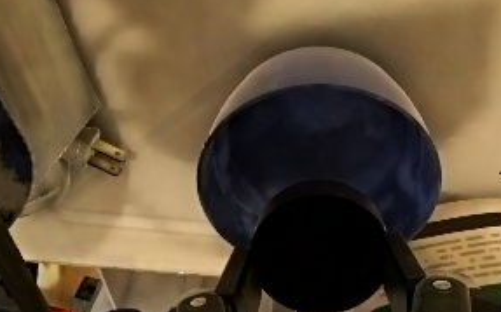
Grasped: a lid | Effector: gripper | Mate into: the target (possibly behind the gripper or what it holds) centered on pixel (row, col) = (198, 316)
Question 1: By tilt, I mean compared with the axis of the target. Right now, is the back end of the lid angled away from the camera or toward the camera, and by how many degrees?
Toward the camera, 18.0 degrees
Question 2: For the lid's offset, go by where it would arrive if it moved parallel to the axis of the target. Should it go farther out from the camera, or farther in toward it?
Farther out from the camera, 5.5 mm.
